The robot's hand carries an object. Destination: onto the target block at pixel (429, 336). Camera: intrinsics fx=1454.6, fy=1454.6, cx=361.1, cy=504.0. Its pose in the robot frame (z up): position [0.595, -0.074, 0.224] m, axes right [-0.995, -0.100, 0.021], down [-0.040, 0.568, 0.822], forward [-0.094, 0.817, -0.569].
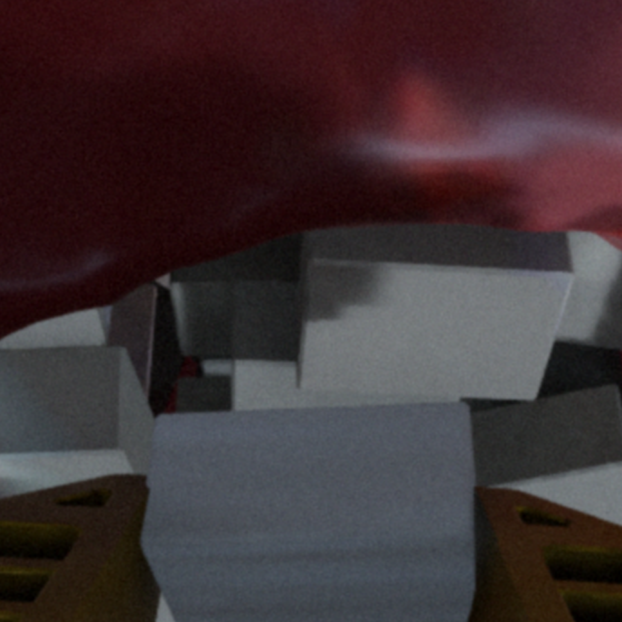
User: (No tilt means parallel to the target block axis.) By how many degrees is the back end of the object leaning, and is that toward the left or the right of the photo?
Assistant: 3°, toward the left.

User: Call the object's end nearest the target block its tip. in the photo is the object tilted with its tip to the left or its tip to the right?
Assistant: right

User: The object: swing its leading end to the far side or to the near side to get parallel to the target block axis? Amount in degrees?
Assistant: far side, 1°

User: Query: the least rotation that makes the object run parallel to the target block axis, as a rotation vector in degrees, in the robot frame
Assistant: [2, -3, 0]

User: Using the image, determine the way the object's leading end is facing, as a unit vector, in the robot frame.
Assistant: [-0.05, -0.03, -1.00]

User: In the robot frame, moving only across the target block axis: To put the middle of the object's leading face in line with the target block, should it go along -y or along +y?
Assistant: +y

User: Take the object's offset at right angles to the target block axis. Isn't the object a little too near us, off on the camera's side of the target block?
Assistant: Yes

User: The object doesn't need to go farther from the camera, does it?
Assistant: Yes, it does.

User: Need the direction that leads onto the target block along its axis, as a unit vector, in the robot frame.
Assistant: [0.00, 0.00, -1.00]

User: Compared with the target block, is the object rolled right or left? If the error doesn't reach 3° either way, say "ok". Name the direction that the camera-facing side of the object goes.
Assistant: left

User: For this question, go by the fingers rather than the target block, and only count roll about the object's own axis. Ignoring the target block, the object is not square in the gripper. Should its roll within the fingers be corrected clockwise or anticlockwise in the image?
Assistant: Clockwise

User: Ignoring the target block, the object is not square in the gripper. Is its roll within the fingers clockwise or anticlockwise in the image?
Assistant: Anticlockwise

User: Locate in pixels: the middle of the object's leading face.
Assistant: (325, 473)

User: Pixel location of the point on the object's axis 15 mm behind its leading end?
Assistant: (319, 581)

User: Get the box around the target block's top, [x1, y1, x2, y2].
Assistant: [294, 260, 577, 404]

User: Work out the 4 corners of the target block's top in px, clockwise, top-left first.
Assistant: (307, 260), (577, 275), (536, 404), (294, 392)

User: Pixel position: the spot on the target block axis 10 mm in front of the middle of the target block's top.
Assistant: (432, 392)

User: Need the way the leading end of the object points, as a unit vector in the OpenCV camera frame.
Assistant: [0.04, -0.84, 0.55]

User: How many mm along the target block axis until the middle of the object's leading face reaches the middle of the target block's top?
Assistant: 32 mm

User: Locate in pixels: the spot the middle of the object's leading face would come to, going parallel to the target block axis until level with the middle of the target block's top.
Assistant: (324, 276)

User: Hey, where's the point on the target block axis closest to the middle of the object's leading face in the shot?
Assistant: (441, 528)

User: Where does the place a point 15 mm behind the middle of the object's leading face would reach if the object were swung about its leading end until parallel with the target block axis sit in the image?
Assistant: (326, 580)
